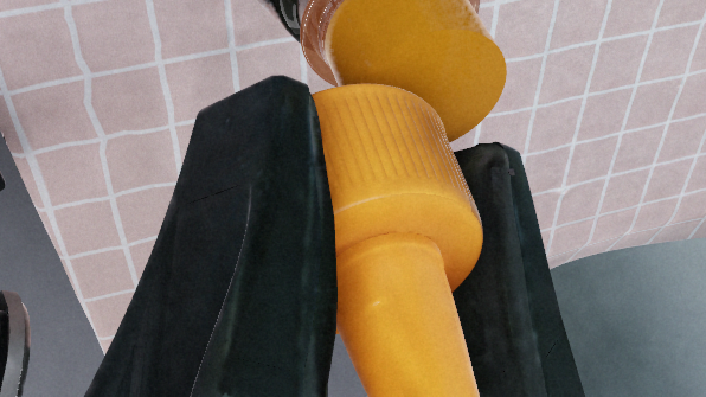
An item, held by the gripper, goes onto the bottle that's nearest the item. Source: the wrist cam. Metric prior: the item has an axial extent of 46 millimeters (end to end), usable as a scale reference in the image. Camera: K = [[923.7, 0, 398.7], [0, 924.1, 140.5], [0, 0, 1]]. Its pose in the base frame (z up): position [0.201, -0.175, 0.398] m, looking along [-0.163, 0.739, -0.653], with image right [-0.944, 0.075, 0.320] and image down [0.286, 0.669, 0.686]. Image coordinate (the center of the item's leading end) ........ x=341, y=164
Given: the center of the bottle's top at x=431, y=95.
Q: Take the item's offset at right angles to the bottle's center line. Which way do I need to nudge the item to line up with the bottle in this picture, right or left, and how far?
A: Right, 16.5 mm

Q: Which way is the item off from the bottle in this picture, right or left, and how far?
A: Left, 16.5 mm

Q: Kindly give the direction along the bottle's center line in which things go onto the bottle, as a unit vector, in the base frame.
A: [0.00, 0.00, -1.00]

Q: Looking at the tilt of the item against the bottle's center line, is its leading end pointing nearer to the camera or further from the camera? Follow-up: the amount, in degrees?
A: 1° further

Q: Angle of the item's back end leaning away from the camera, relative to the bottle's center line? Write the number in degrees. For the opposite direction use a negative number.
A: -1

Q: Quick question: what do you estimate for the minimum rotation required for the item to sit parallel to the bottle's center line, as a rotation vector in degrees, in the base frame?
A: [0, -2, 0]

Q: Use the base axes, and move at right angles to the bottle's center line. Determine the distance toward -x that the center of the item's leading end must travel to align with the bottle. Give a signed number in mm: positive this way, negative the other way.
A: +16.9

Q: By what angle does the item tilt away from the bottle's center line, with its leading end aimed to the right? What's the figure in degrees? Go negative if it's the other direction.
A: +2

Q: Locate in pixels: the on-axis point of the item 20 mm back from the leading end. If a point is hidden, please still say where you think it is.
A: x=379, y=271

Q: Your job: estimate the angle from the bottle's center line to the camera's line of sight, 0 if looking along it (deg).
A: 48

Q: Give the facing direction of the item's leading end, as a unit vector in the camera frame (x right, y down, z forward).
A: [-0.29, -0.69, 0.66]

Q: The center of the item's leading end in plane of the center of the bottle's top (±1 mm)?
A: no

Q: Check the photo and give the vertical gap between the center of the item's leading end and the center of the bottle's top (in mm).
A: 8.2

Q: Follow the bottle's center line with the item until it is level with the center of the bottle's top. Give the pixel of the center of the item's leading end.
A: x=326, y=126
